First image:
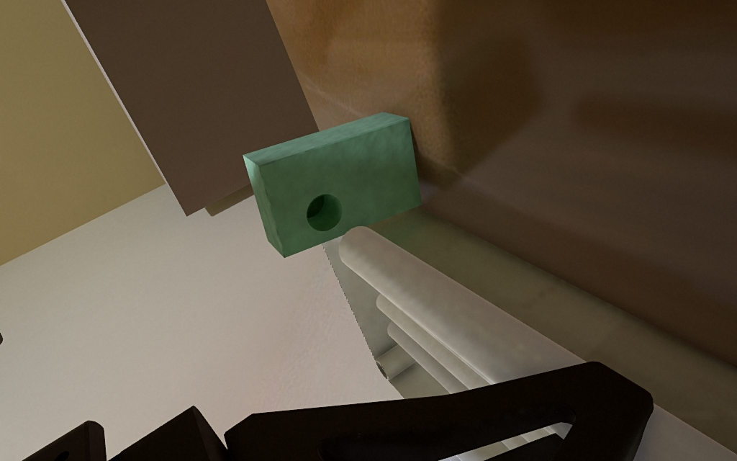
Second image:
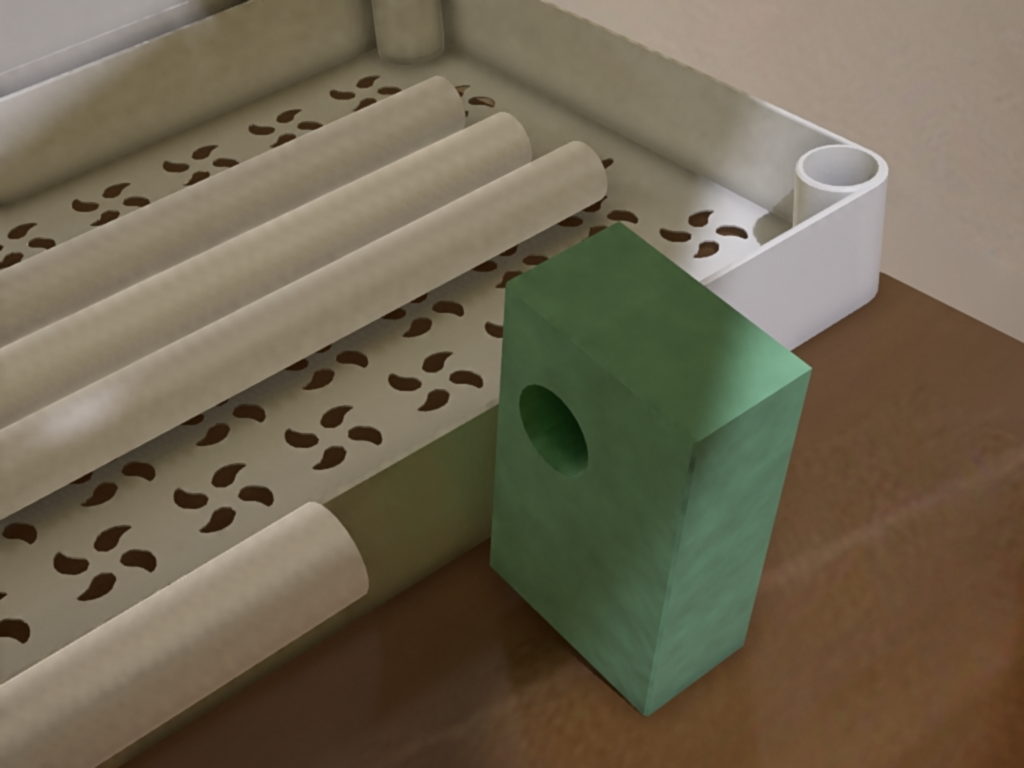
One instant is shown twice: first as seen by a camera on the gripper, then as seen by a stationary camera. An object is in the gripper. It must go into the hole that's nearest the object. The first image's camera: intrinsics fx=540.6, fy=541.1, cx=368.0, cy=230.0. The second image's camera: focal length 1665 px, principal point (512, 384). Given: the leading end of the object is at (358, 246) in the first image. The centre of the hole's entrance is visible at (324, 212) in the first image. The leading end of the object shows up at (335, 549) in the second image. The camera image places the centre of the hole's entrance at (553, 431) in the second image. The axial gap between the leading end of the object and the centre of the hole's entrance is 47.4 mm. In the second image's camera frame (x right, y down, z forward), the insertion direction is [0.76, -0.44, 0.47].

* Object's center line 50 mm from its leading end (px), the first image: (428, 296)
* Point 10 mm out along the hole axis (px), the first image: (333, 218)
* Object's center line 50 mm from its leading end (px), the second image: (55, 721)
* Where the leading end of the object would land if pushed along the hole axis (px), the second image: (559, 414)
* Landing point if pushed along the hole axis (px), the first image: (313, 214)

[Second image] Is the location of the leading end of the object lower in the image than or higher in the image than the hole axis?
Higher

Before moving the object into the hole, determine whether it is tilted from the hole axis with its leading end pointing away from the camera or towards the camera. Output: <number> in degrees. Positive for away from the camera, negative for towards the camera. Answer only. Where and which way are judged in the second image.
0

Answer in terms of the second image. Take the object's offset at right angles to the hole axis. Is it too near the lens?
Yes

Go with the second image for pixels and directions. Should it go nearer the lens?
No

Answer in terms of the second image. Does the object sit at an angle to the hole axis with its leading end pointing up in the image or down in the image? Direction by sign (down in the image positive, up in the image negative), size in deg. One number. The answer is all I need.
-1

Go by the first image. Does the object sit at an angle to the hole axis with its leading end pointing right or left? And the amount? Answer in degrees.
0°
